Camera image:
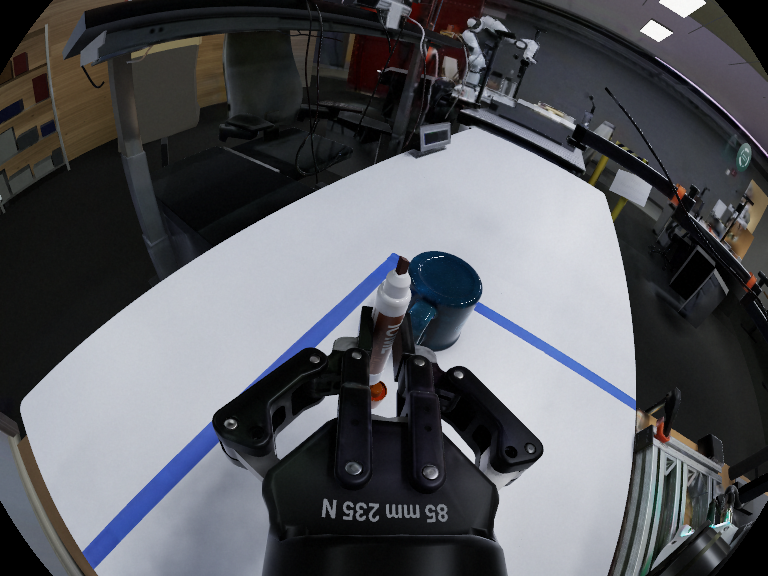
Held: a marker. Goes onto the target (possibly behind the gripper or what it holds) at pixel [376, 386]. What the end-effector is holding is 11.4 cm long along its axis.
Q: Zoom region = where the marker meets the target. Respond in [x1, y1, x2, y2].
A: [320, 320, 420, 420]
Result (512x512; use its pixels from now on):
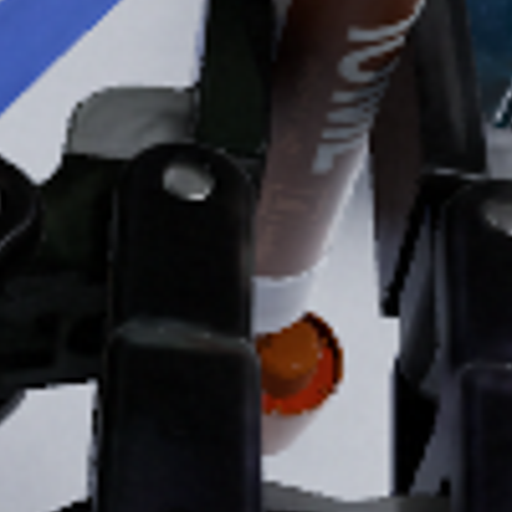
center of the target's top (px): (287, 342)
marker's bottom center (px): (252, 279)
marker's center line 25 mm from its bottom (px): (279, 193)
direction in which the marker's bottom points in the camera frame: [-0.18, 0.68, 0.71]
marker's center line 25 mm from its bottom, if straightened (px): (278, 192)
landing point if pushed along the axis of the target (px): (247, 292)
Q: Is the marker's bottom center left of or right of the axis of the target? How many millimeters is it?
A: 7.7 mm left
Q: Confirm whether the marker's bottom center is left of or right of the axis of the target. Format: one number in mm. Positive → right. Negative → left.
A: -7.7
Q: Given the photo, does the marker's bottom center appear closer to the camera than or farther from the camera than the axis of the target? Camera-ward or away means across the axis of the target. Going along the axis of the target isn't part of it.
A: farther
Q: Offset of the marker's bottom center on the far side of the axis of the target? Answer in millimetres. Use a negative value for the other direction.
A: 5.7
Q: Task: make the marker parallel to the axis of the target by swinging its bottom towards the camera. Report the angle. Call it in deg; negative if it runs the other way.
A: 0
